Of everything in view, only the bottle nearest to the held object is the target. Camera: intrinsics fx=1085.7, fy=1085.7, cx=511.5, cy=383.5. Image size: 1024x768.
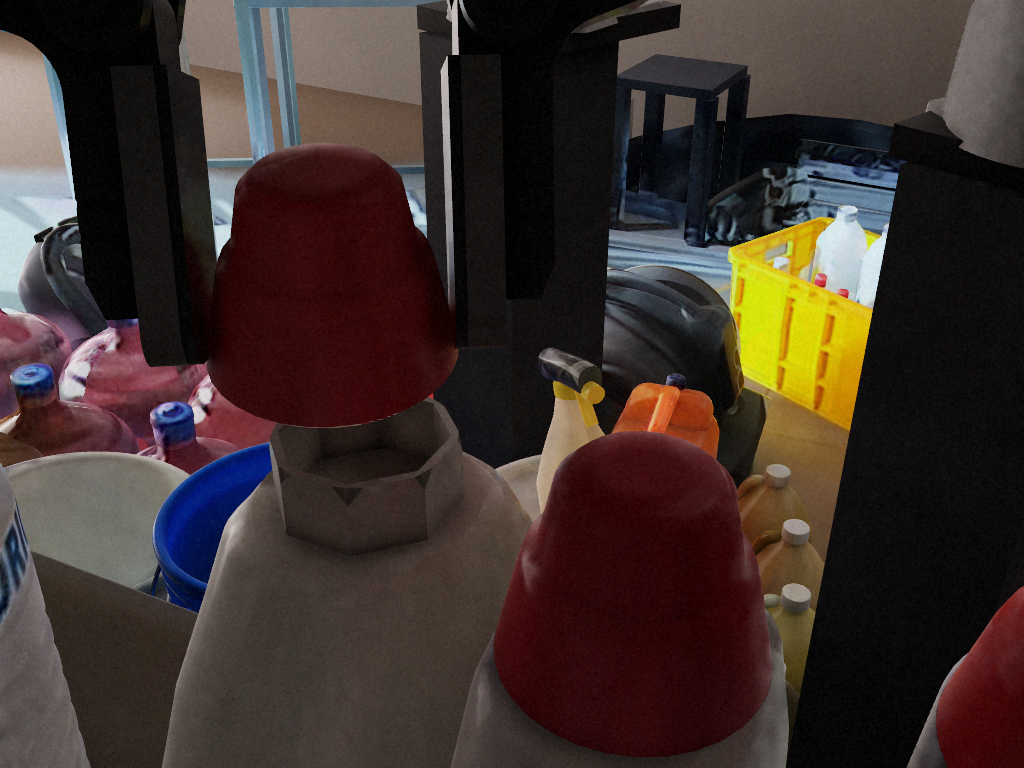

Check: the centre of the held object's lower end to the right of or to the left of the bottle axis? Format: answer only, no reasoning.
left
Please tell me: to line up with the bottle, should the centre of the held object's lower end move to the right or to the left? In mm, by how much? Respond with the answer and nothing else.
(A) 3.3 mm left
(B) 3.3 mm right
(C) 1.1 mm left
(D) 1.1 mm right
B
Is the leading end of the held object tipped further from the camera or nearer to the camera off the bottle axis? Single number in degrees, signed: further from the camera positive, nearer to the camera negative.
7.2
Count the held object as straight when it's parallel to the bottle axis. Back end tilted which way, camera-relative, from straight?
Toward the camera.
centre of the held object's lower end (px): (334, 353)
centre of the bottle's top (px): (364, 433)
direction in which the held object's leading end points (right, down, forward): [-0.03, 0.80, 0.61]
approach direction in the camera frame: [0.00, 0.86, 0.50]
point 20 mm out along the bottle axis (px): (355, 311)
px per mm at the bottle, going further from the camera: 3.6
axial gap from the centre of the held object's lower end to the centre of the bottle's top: 13.4 mm
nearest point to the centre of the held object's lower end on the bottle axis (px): (358, 353)
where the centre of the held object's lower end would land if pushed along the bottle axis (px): (341, 433)
